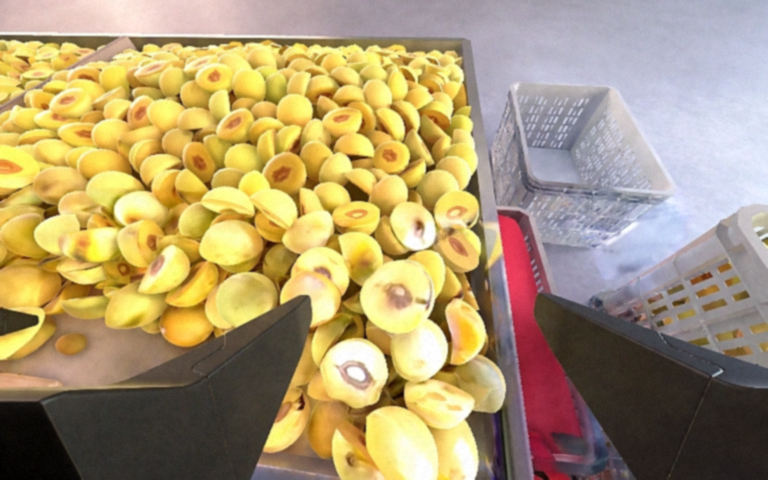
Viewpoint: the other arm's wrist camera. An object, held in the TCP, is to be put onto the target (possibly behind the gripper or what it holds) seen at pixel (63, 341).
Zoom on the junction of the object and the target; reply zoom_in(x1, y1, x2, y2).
zoom_in(0, 270, 120, 390)
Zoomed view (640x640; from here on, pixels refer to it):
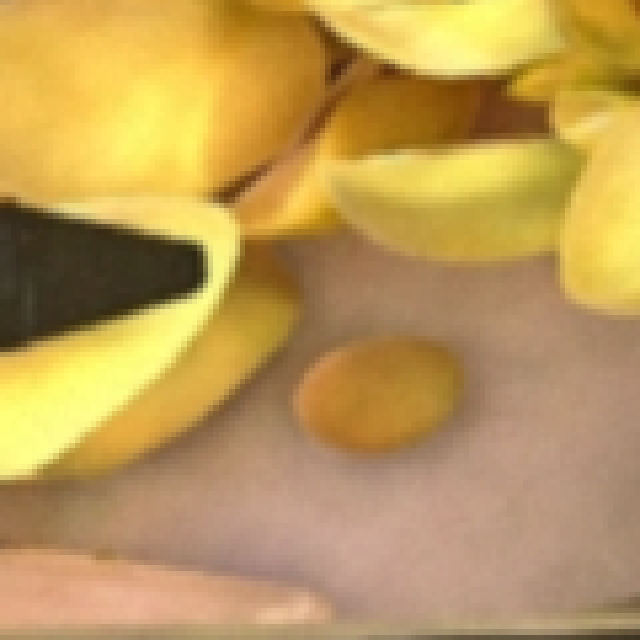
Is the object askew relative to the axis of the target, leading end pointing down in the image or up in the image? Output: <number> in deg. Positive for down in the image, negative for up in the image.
1
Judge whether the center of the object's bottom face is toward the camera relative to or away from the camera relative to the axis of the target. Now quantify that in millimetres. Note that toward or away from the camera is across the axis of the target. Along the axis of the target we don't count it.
7.1 mm toward
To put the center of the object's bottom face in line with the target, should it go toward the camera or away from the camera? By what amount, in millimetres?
7.1 mm away
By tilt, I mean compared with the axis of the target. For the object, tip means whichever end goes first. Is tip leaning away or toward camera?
toward
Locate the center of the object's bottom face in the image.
[101, 334]
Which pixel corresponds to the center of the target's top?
[340, 382]
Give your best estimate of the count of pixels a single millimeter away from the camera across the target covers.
3.3
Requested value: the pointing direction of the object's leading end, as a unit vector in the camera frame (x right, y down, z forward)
[0.27, 0.57, 0.77]
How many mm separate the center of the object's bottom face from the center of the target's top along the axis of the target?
55.7 mm
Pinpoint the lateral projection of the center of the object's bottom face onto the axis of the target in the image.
[77, 326]
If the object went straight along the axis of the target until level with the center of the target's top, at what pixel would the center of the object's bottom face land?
[362, 389]
